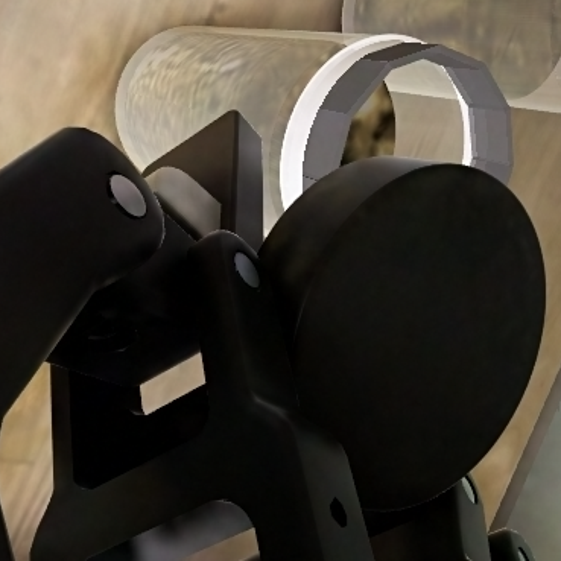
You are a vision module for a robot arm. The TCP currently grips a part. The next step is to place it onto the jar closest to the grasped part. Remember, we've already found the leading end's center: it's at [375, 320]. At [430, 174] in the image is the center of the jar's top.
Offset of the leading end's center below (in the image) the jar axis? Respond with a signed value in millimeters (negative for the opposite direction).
25.9
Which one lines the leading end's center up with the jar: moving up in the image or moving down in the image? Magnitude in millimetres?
25.9 mm up
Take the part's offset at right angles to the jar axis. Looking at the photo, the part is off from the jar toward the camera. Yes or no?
Yes
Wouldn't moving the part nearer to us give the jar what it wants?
No
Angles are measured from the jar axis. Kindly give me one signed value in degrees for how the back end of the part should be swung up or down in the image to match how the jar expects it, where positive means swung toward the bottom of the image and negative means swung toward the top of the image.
+5.1°
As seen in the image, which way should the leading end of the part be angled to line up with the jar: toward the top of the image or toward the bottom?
top
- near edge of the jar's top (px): [340, 130]
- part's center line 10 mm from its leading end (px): [420, 337]
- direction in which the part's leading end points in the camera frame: [-0.59, -0.20, 0.78]
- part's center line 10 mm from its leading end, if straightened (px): [417, 343]
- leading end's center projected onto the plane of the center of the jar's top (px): [320, 290]
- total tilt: 5.2 degrees
